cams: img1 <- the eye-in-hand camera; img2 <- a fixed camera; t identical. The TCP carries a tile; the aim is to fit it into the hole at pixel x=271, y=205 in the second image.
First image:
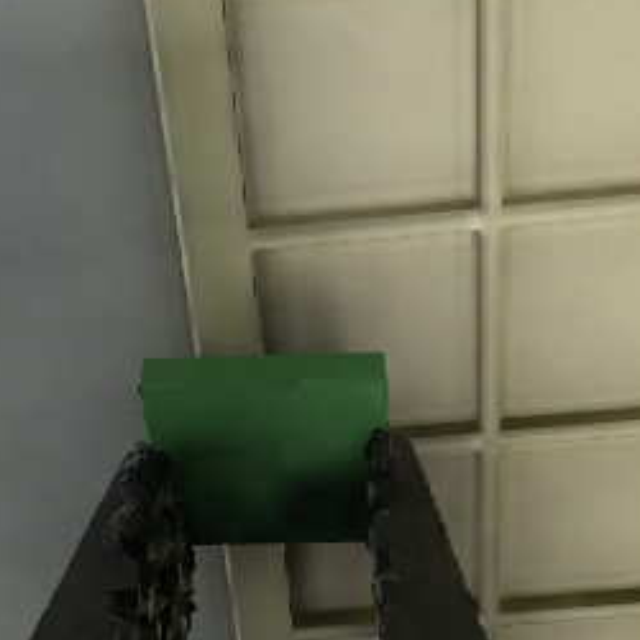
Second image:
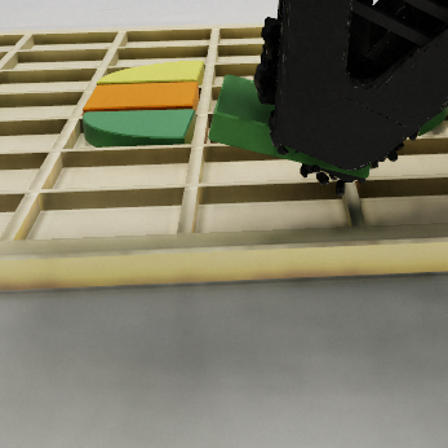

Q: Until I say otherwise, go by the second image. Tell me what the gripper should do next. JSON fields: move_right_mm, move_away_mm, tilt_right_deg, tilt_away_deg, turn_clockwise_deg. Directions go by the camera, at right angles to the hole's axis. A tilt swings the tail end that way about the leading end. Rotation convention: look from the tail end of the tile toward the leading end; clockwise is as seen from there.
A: {"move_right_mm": -3.8, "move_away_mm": 12.2, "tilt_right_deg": -16, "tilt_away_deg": 2, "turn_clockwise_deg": -2}
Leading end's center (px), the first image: (272, 440)
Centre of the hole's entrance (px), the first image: (370, 345)
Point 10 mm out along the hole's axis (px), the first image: (374, 380)
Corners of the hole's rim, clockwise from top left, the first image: (247, 247), (481, 228), (482, 434), (271, 450)
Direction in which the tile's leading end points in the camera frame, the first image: [0.01, -0.72, 0.70]
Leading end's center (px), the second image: (290, 137)
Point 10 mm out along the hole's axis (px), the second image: (268, 151)
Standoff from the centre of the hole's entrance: 15.5 mm
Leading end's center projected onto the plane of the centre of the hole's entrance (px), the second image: (293, 226)
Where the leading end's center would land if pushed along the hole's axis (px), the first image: (275, 380)

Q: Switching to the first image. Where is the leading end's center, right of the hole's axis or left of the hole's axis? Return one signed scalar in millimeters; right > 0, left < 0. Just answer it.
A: -12.0

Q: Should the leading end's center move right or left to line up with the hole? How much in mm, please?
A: Right, 12.0 mm

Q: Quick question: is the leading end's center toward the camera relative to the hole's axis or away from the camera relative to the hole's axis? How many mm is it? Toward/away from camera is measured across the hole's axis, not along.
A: Away, 4.4 mm

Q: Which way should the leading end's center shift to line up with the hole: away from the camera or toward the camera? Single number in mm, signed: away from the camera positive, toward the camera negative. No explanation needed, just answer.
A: -4.4
